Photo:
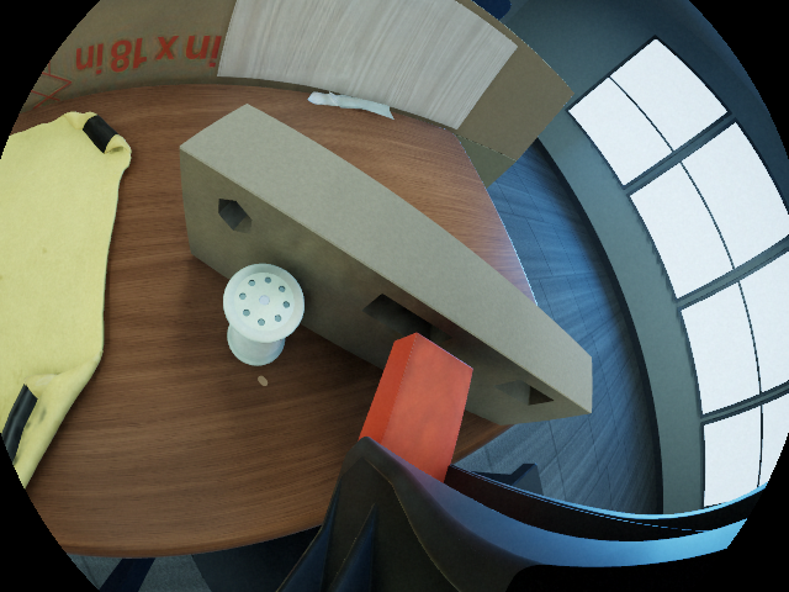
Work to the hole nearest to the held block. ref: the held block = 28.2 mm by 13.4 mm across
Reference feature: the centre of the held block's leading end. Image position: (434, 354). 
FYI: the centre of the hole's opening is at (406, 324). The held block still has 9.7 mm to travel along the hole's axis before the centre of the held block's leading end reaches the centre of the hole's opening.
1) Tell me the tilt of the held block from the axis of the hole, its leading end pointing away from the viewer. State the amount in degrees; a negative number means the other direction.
0
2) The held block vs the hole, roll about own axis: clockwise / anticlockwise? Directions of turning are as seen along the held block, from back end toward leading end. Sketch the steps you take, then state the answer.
Across its leading end, its midline runs from (405, 336) to (461, 371)
Matched to the hole, that would run from (403, 336) to (462, 370)
So it's rolled about 4° clockwise
Answer: Clockwise
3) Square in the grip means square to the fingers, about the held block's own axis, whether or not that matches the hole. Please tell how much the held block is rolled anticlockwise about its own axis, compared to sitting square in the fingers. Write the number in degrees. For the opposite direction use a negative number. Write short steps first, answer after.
Across its leading end, its midline runs from (405, 336) to (461, 371)
Square in the fingers, that would run from (402, 337) to (463, 370)
So it's rolled about 7° clockwise
Answer: -7
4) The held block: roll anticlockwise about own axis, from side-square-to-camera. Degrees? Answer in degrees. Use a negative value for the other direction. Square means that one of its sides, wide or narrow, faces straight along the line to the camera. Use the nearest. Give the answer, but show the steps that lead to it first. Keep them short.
Across its leading end, its midline runs from (405, 336) to (461, 371)
Square to the camera, that would run from (397, 344) to (472, 364)
So it's rolled about 36° clockwise
Answer: -36
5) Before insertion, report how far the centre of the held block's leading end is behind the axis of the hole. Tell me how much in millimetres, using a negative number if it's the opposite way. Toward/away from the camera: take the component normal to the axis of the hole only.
-1.4
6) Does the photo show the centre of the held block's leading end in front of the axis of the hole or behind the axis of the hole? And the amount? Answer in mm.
In front, 1.4 mm
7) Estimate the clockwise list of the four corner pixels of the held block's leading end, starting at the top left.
(394, 340), (417, 331), (473, 368), (449, 373)
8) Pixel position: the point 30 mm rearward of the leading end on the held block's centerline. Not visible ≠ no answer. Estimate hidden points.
(411, 434)
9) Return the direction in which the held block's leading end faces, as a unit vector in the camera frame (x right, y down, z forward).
[0.31, -0.77, 0.56]
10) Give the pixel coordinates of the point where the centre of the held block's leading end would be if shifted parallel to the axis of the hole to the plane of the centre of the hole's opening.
(440, 332)
